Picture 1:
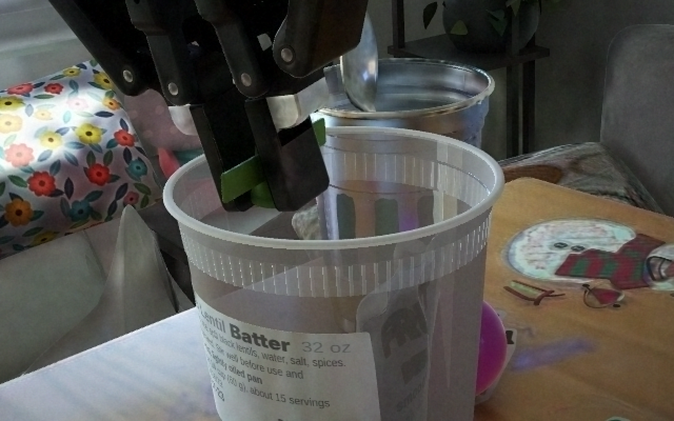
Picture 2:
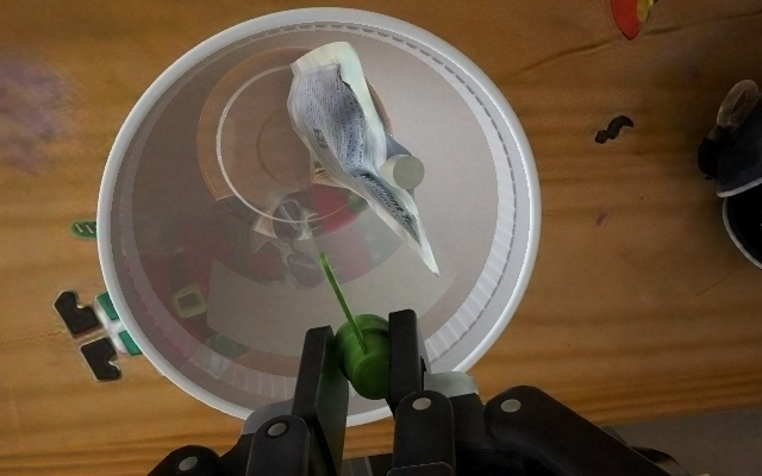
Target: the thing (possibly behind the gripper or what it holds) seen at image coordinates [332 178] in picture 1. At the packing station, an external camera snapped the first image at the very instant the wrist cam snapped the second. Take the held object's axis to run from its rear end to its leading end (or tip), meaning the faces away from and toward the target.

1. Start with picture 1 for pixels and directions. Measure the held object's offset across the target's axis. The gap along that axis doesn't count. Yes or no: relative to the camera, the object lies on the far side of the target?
No
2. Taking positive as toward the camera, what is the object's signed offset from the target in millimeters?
+25.2 mm
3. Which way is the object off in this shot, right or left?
It's off to the left.
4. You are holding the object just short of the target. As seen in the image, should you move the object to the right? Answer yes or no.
Yes
